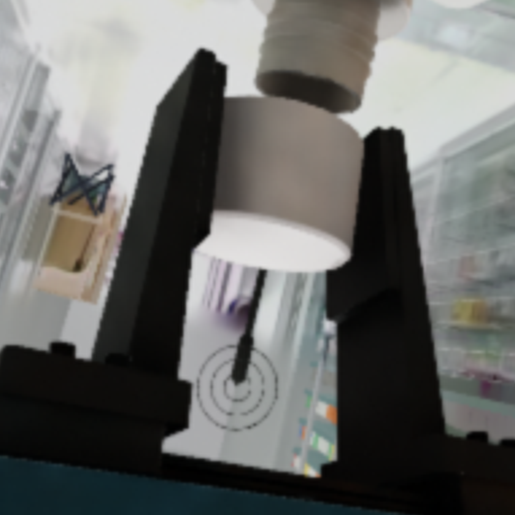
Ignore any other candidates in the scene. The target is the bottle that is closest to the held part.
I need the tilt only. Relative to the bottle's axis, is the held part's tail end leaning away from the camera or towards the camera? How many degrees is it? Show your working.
If it were straight, the held part would be seen about 73° from end-on
It's seen about 66° from end-on
Its tail end leans 73 - 66 = 7° towards the camera, so its leading end points away from the camera
Answer: towards, 7°
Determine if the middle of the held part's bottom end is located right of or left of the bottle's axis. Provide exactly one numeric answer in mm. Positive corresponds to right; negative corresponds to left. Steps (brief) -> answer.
Leading end at (276, 136), bottle at (307, 94)
Gap along the axis ≈ 12.0 mm
Pushed straight on, it lands at (288, 89)
Its miss has a component of 19.7 px left
Scale that way ≈ 4.23 px/mm
Offset = 19.7 / 4.23 = 4.7 mm
Answer: -4.7
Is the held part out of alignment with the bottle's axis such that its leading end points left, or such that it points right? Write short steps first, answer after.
Leading end at (276, 136)
20 mm back along its center line: (262, 218)
If it were straight, that would be at (257, 219)
The difference has a component of 5.2 px right
At about 4.49 px/mm, that's 5.2 / 4.49 = 1.2 mm
Its tail end leans asin(1.2 / 20) = 3° that way, so its leading end points left
Answer: left
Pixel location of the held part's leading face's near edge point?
(284, 97)
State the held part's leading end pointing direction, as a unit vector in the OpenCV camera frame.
[0.16, -0.91, 0.38]
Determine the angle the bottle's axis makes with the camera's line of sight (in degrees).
69°
